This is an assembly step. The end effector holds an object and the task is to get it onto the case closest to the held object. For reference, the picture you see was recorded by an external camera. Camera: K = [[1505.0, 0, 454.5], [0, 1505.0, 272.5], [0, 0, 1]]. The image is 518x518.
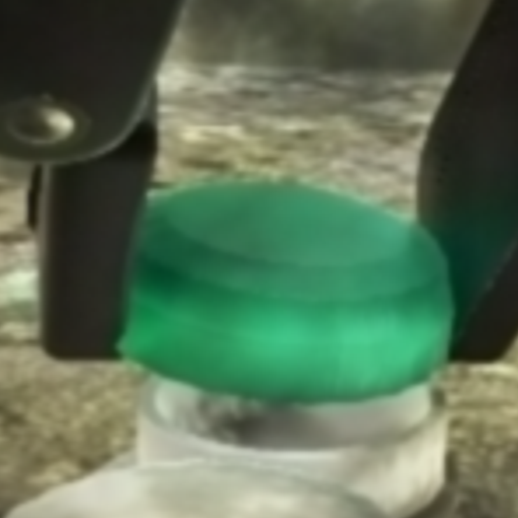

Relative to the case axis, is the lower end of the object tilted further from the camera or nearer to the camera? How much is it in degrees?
further, 3°
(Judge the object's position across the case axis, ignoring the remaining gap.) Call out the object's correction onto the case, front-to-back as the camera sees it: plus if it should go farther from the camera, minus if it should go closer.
-5.5 mm
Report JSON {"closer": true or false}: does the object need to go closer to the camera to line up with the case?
{"closer": true}
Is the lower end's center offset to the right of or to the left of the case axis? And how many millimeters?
left, 1.8 mm
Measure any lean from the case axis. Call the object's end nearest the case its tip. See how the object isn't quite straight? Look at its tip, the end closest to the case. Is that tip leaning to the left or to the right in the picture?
Left
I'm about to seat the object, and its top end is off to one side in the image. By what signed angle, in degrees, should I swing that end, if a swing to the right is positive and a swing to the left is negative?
-6°
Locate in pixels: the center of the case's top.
[294, 393]
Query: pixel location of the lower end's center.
[274, 328]
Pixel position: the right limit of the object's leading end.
[448, 346]
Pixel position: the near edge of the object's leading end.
[271, 405]
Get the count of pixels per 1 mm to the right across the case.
11.5
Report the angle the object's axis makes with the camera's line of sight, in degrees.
67°
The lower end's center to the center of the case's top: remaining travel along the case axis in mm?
4.1 mm
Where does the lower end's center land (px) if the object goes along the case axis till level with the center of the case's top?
[274, 370]
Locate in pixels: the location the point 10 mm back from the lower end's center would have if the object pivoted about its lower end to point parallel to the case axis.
[275, 221]
